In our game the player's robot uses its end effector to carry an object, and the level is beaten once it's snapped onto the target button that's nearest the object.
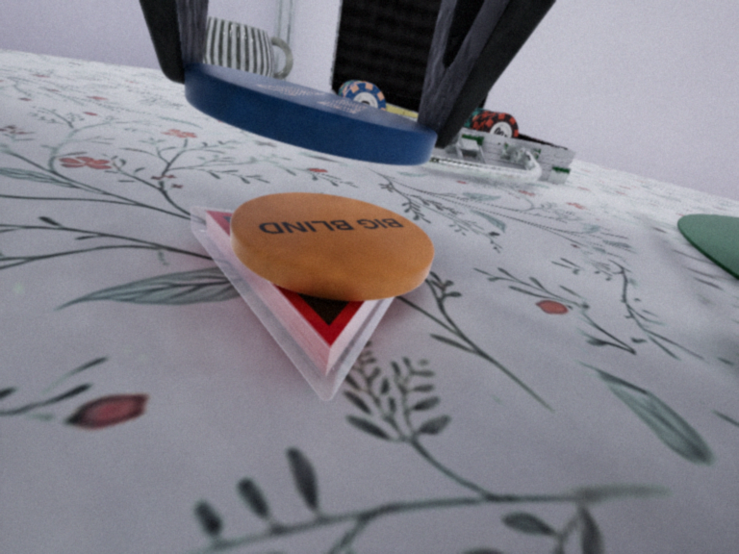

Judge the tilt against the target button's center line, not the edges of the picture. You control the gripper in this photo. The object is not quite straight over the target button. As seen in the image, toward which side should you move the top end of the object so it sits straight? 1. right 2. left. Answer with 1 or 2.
2
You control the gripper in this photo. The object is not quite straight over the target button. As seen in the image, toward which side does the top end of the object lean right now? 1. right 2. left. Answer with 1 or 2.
1
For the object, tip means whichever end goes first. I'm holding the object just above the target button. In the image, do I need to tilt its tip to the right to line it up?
Yes
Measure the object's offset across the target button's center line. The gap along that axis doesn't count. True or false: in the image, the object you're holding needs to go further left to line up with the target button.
False
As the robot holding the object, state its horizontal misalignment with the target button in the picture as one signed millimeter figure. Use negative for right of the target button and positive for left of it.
+7.5 mm
